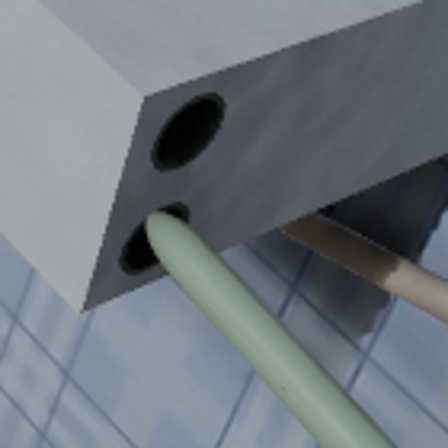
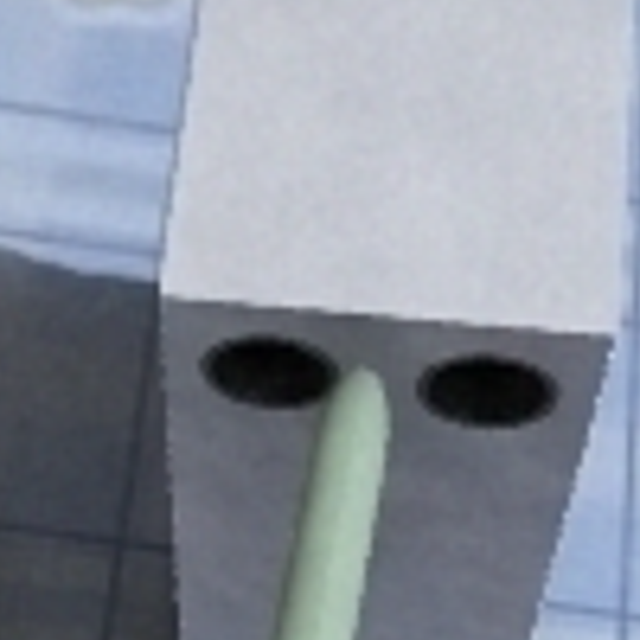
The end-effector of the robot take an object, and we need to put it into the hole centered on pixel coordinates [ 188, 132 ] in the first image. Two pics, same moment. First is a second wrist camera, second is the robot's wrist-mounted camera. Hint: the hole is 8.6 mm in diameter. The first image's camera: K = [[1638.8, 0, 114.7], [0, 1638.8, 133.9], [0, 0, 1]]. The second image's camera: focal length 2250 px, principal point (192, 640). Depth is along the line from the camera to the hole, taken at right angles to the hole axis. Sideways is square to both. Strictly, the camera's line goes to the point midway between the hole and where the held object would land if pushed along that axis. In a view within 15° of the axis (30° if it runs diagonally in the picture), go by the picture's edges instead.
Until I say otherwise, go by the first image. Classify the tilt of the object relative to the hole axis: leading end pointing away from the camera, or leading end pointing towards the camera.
Towards

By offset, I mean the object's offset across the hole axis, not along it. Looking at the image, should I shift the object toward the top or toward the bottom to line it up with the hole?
Shift it toward the top of the image.

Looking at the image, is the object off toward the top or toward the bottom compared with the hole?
It's off toward the bottom of the image.
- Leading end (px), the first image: (149, 214)
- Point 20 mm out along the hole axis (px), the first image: (318, 250)
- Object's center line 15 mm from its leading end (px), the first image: (238, 312)
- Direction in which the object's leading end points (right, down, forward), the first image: [-0.59, -0.65, 0.48]
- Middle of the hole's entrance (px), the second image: (487, 392)
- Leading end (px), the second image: (363, 369)
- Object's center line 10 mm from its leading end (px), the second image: (339, 493)
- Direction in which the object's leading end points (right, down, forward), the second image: [0.19, -0.89, 0.42]
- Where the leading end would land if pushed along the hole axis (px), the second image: (365, 350)
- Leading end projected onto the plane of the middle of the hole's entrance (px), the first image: (141, 206)
